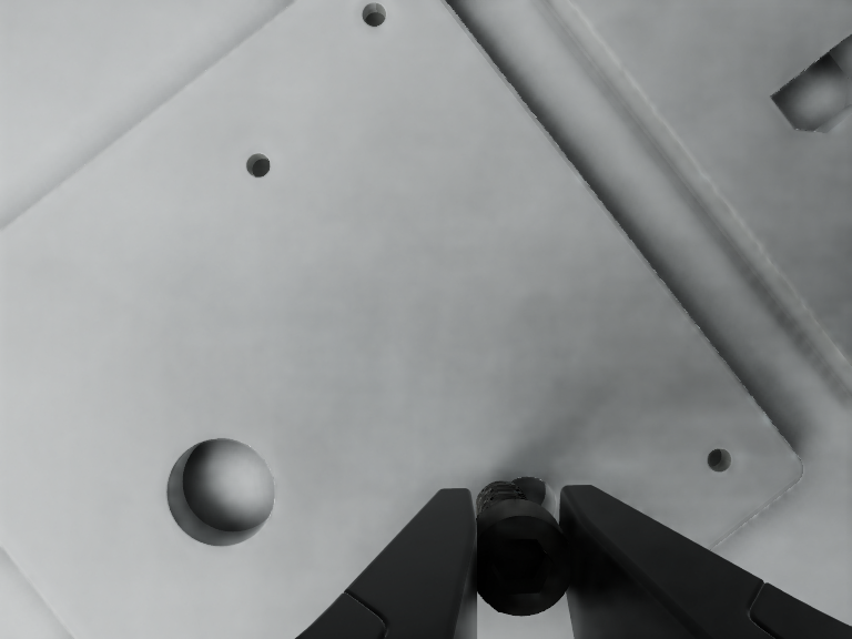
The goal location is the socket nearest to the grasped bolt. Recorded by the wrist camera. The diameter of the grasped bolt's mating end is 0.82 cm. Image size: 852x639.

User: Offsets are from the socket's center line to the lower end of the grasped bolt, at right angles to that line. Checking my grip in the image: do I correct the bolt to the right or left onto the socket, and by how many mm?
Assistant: Right, 4.5 mm
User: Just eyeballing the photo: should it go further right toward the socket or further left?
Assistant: It should go further right.
